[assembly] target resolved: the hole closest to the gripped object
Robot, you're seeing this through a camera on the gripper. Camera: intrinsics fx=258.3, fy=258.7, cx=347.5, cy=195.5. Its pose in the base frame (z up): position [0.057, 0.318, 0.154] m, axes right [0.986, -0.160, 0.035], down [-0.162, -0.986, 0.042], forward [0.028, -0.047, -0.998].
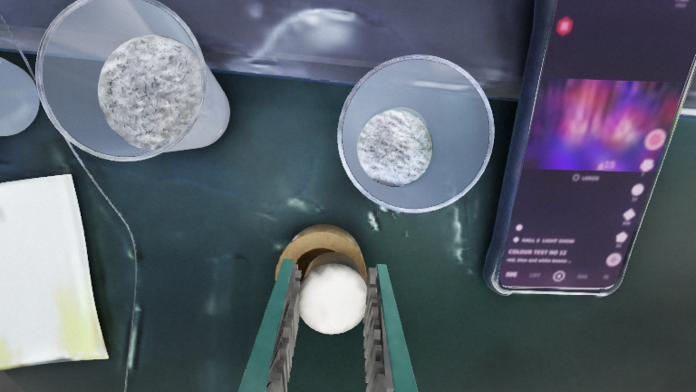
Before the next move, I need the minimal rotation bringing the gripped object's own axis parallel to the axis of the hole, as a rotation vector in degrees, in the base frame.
[-3, -1, 0]

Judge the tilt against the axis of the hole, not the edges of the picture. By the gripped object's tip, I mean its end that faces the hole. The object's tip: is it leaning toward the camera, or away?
toward

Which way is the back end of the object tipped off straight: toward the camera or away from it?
The back end is tipped away from the camera.

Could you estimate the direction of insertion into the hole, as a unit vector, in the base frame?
[0.00, 0.00, -1.00]

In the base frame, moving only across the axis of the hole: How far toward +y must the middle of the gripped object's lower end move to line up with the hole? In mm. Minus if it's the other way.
0.8

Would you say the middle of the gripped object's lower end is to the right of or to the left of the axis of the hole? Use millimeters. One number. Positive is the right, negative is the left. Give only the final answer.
6.2

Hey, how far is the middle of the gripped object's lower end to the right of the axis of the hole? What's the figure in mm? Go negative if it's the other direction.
6.2

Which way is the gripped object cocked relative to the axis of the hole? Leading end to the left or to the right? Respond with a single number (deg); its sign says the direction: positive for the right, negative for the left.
-1

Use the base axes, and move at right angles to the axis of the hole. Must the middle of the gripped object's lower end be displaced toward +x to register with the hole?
no

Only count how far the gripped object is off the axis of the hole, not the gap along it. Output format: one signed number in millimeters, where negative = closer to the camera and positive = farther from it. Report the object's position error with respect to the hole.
-0.9

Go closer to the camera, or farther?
Farther.
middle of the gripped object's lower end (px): (333, 278)
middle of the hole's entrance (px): (321, 276)
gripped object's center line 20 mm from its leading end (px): (333, 298)
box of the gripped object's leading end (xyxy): [304, 251, 361, 305]
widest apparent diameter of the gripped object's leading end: 56 px
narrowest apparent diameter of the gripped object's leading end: 54 px
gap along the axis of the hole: 3.2 mm
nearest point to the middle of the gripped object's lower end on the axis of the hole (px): (320, 279)
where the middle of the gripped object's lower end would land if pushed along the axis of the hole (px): (333, 276)
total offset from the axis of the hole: 6.2 mm
